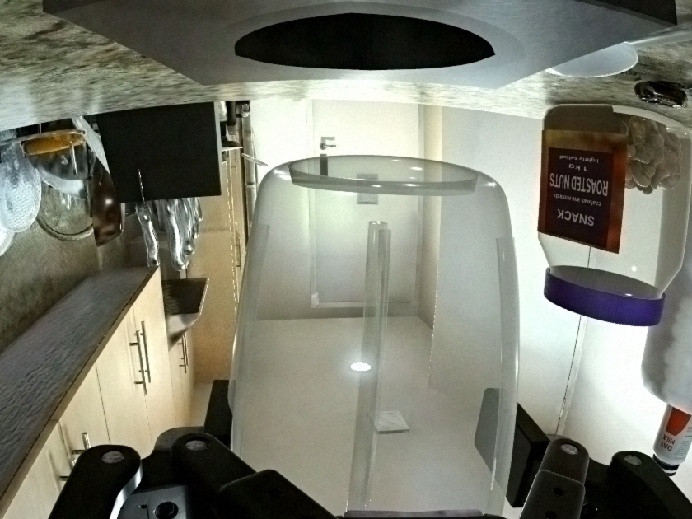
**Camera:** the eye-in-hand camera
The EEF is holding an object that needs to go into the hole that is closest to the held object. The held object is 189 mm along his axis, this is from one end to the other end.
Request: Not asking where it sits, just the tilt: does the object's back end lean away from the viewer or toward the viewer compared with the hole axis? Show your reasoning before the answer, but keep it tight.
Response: If it were straight, the object would be seen about 91° from end-on
It's seen about 82° from end-on
Its back end leans 91 - 82 = 9° toward the viewer, so its leading end points away from the viewer
So: toward
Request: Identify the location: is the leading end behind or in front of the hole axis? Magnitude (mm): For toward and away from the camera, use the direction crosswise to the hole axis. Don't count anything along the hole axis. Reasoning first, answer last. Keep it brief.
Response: Leading end at (383, 170), hole at (363, 48)
Gap along the axis ≈ 37.9 mm
Pushed straight in, it lands at (379, 38)
Its miss has a component of 10.4 px toward the viewer
Scale that way ≈ 0.76 px/mm
Offset = 10.4 / 0.76 = 13.7 mm
So: in front, 13.7 mm
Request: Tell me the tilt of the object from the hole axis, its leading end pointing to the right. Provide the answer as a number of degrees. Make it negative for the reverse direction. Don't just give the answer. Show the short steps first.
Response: Leading end at (383, 170)
50 mm back along its center line: (376, 347)
If it were straight, that would be at (378, 340)
The difference has a component of 2.3 px to the left
At about 3.4 px/mm, that's 2.3 / 3.4 = 0.7 mm
Its back end leans asin(0.7 / 50) = 1° that way, so its leading end points to the right
So: 1
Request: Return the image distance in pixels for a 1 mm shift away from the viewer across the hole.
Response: 0.7
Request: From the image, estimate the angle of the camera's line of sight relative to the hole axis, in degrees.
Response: 77 deg
